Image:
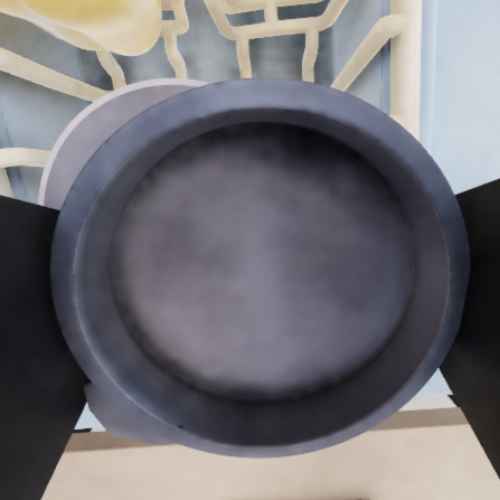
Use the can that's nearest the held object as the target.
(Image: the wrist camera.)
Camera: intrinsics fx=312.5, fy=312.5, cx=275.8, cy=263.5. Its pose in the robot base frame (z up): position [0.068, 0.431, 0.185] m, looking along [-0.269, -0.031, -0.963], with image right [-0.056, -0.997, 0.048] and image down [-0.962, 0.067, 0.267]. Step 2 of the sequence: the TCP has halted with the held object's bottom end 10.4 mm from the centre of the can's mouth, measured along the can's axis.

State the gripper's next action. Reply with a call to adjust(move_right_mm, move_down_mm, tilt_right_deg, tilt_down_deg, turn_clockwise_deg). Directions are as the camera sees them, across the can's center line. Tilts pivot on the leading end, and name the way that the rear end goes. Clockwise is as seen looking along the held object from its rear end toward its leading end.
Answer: adjust(-17.2, -7.6, 0, -5, 0)

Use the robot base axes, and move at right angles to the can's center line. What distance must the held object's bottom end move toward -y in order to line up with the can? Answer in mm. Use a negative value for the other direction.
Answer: -17

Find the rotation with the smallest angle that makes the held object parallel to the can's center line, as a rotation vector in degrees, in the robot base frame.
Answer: [0, 5, 0]

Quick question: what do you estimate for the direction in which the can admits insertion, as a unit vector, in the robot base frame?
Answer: [0.00, 0.00, -1.00]

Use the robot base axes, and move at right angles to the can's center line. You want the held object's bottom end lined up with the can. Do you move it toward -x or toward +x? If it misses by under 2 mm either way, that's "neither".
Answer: +x

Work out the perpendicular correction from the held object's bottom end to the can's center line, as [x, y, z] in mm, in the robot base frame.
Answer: [8.5, 16.7, 0.0]

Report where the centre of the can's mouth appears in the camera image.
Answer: (186,236)

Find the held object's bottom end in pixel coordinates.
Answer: (265,283)

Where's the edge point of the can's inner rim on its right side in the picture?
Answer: (322,235)

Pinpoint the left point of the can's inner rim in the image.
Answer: (45,237)

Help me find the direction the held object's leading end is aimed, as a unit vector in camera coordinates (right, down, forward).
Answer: [-0.04, -0.36, 0.93]

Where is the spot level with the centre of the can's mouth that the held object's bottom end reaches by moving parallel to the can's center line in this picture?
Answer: (265,268)

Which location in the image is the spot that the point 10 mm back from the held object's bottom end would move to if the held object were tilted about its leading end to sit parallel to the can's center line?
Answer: (266,302)
